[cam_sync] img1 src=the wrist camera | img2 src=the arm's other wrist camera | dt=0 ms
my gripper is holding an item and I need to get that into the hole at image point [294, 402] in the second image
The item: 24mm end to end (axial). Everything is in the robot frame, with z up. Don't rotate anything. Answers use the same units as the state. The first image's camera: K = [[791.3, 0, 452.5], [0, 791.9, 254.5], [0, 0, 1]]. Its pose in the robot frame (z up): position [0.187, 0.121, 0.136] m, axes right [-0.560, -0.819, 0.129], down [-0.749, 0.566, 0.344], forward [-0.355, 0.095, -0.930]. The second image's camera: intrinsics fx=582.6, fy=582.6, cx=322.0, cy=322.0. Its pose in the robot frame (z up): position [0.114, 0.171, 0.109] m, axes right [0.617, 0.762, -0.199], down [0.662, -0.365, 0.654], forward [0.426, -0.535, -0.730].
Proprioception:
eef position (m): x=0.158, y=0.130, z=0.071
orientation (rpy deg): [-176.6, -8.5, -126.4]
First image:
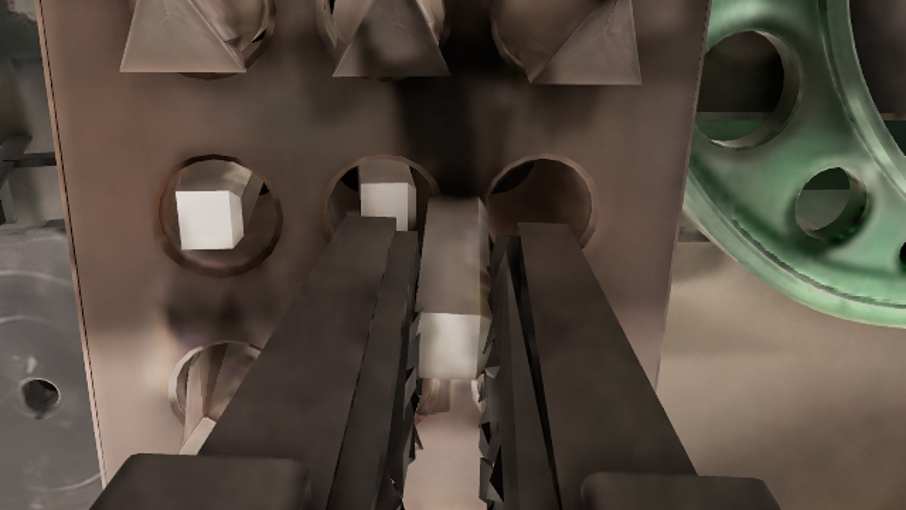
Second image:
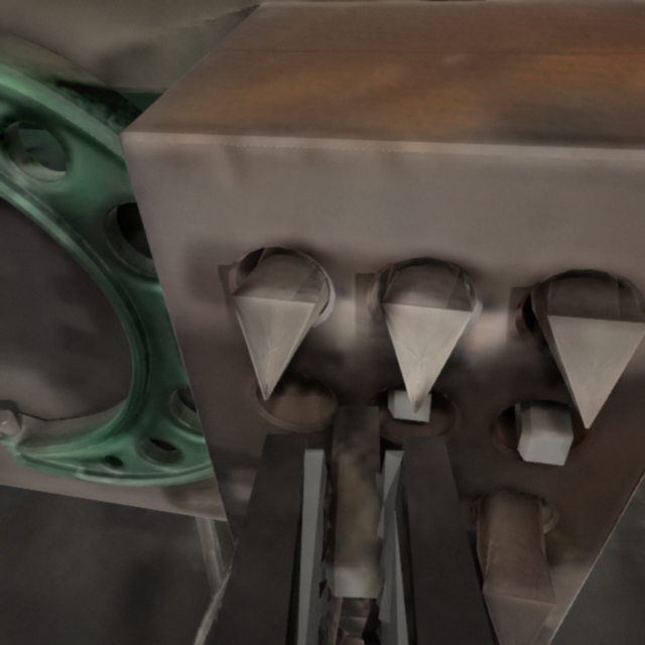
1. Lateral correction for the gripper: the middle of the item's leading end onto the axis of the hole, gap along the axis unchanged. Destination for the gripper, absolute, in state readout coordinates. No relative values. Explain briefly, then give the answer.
Now at x=0.158, y=0.130, z=0.071
Move by x=-0.005, y=-0.008, z=0.000
x: 0.158 - 0.005 = 0.153
y: 0.130 - 0.008 = 0.122
z: 0.071 + 0.000 = 0.071
Answer: x=0.153, y=0.122, z=0.071
